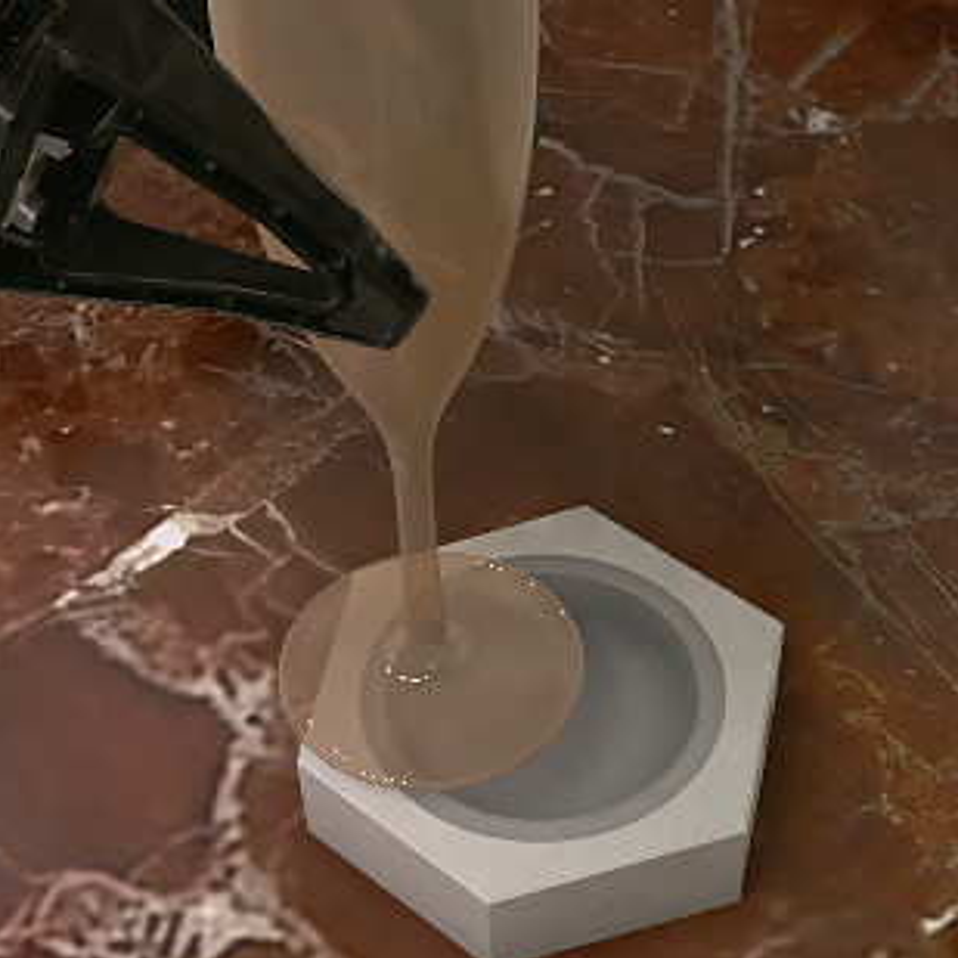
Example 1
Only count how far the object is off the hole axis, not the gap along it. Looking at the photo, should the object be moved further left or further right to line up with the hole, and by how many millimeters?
Further right, 24.2 mm

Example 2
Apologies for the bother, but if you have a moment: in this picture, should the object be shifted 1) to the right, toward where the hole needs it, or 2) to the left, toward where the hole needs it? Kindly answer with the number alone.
1

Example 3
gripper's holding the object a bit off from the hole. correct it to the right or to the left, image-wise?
to the right

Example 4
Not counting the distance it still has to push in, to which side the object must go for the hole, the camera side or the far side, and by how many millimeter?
To the camera side, 3.7 mm.

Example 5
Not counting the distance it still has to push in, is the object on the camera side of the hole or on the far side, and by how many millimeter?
On the far side, 3.7 mm.

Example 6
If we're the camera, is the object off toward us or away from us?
away from us
